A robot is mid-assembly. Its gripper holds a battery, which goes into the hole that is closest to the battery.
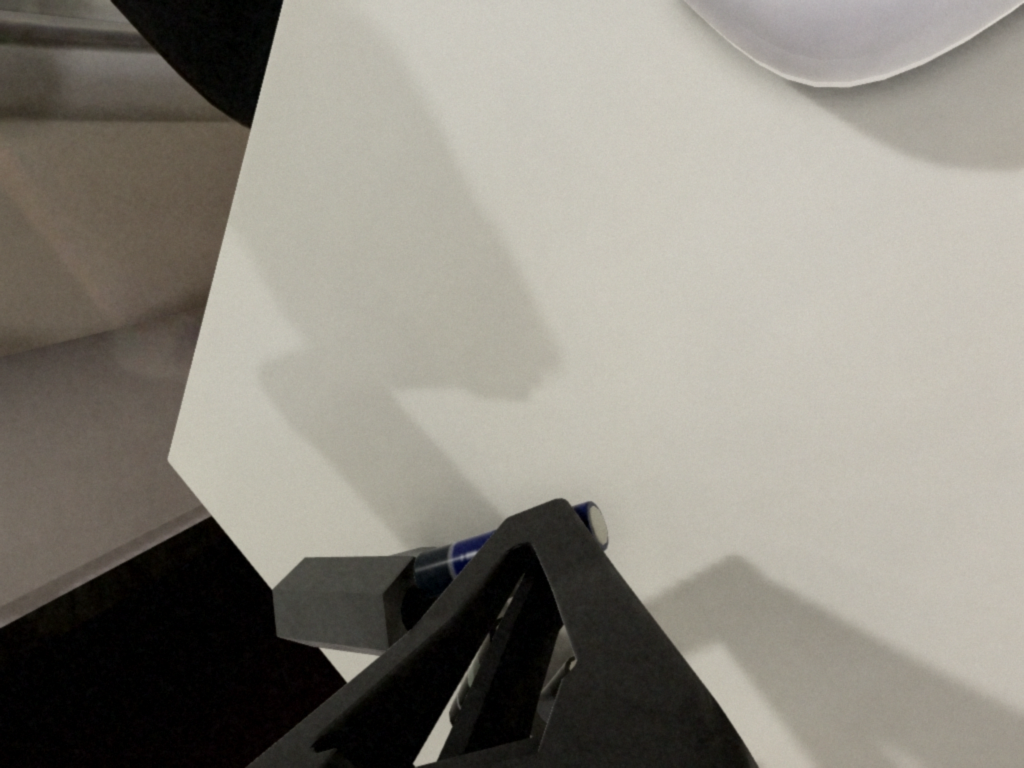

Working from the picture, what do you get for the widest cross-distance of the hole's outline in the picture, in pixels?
54
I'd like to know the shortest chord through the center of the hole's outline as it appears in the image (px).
37
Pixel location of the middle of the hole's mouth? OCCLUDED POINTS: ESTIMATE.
[420, 608]
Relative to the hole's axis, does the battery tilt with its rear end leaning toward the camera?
no
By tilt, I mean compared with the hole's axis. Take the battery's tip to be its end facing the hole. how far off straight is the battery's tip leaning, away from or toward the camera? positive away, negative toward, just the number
-10°
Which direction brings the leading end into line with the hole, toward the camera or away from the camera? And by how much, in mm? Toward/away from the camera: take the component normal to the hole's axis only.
2.7 mm away
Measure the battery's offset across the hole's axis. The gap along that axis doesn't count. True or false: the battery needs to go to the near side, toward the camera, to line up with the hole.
False
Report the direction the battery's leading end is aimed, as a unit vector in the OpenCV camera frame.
[-0.85, 0.35, 0.39]
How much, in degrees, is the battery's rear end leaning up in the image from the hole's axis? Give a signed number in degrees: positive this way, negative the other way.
14
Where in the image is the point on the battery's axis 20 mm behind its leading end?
[497, 554]
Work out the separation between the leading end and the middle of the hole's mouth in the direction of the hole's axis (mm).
3.2
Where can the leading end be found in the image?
[423, 575]
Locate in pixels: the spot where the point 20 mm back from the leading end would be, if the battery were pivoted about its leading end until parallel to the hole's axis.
[488, 576]
